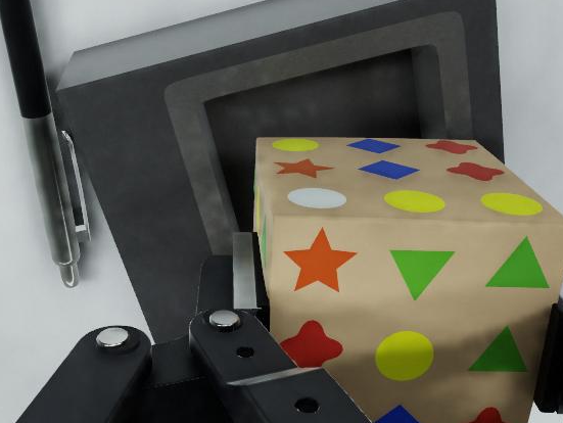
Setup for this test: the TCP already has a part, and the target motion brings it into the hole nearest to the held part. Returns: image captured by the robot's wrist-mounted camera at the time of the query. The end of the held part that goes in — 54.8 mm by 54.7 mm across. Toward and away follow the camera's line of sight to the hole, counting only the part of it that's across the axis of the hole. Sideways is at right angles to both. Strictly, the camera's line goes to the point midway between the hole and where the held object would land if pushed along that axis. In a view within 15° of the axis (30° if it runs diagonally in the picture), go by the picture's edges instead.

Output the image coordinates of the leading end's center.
(356, 236)

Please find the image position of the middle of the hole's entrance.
(334, 179)

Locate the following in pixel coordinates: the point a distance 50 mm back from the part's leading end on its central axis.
(398, 339)

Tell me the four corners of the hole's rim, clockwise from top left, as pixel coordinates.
(193, 103), (437, 40), (457, 246), (249, 294)

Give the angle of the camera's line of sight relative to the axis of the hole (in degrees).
29°

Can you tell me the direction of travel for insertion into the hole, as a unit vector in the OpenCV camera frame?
[-0.04, -0.51, 0.86]

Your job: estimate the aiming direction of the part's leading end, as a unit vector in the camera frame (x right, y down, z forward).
[0.01, -0.40, 0.92]

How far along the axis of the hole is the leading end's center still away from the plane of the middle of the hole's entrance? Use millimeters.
6.8 mm

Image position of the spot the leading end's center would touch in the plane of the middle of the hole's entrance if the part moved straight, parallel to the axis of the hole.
(351, 223)

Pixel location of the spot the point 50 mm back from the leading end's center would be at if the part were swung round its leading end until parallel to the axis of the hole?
(407, 367)

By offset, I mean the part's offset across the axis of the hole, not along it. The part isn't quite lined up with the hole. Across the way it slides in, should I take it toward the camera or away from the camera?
toward

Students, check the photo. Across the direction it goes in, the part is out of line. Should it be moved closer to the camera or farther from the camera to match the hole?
Closer

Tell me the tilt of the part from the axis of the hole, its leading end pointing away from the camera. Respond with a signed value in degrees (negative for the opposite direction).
8

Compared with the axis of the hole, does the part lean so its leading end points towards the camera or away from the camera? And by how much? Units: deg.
Away, 8°

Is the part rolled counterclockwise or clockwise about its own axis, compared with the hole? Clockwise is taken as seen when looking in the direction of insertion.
Clockwise

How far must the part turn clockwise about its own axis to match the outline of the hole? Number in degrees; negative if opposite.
-15

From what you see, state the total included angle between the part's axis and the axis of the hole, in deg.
8°
